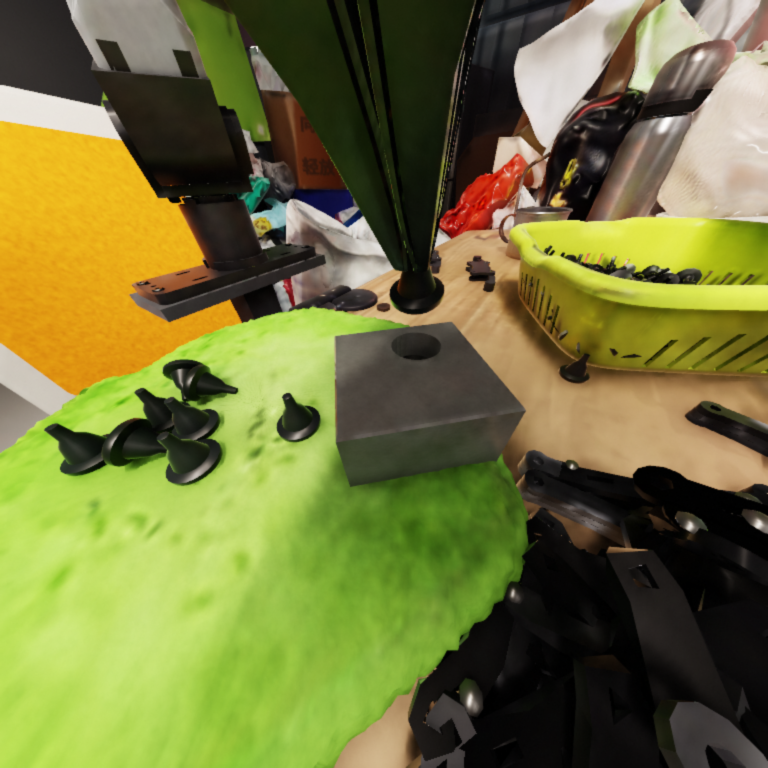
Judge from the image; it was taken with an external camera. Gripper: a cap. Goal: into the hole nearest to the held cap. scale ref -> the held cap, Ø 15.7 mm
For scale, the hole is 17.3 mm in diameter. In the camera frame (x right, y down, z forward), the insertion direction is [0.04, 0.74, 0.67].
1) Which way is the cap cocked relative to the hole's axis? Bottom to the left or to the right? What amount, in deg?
4° right

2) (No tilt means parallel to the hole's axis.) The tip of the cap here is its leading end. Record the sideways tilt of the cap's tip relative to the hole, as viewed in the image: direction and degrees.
Right, 4°

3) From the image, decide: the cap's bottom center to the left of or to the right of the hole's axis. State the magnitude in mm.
0.7 mm left

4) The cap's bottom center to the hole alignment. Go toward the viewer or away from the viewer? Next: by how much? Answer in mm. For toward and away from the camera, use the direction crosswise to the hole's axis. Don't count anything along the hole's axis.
0.6 mm away

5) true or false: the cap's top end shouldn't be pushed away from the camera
false
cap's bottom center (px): [416, 298]
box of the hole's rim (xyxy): [391, 332, 441, 359]
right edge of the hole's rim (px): [441, 346]
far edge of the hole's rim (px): [416, 332]
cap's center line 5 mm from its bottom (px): [416, 283]
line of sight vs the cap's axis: 51°
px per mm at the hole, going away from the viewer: 1.6
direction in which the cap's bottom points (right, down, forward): [0.14, 0.51, 0.85]
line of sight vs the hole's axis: 57°
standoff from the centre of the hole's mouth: 16.9 mm
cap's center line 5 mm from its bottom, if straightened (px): [417, 280]
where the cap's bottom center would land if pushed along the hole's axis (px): [413, 346]
